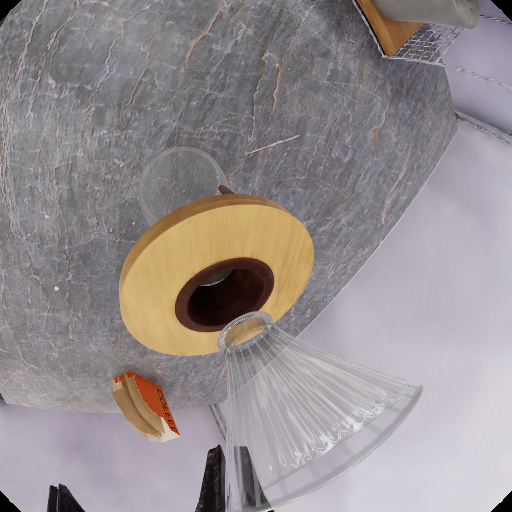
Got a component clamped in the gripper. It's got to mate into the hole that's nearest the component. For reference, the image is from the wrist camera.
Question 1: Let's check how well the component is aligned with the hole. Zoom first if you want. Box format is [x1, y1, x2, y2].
[130, 212, 430, 512]
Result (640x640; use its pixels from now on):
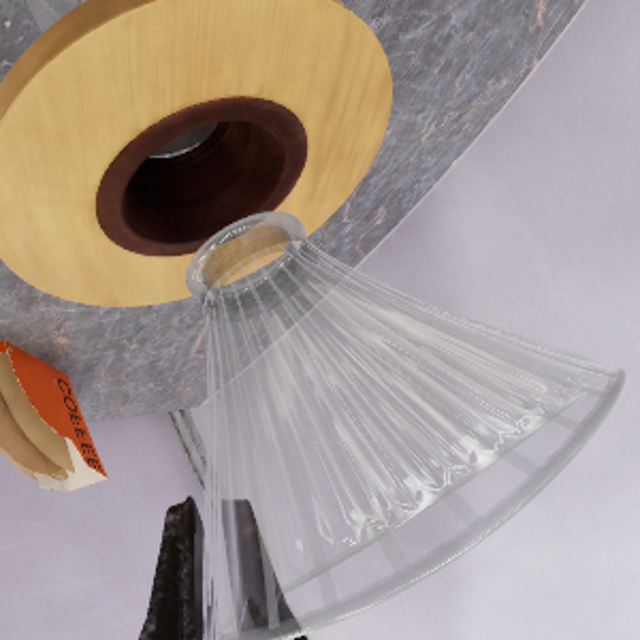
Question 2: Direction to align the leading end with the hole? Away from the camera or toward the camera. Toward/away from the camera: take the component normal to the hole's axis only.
Toward
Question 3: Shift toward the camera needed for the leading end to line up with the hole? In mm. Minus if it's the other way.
+5
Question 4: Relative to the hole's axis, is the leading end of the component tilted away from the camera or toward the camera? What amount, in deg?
2 degrees away
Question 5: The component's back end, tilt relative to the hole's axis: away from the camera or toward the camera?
Toward
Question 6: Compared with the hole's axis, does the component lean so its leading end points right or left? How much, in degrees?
3 degrees left
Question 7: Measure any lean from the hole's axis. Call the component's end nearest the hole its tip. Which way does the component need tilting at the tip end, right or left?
Right
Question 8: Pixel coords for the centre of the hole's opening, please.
[207, 188]
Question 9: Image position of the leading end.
[244, 255]
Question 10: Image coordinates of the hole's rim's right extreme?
[284, 149]
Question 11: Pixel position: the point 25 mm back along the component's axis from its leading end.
[293, 333]
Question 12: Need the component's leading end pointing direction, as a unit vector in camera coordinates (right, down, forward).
[-0.47, -0.55, 0.69]
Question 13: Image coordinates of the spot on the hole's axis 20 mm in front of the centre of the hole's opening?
[237, 245]
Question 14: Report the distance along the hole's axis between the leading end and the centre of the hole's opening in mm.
21 mm
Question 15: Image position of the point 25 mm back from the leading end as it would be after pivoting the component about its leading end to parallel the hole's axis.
[289, 337]
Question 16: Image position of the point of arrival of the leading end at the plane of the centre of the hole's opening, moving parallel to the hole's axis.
[214, 197]
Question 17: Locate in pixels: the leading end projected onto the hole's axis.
[238, 248]
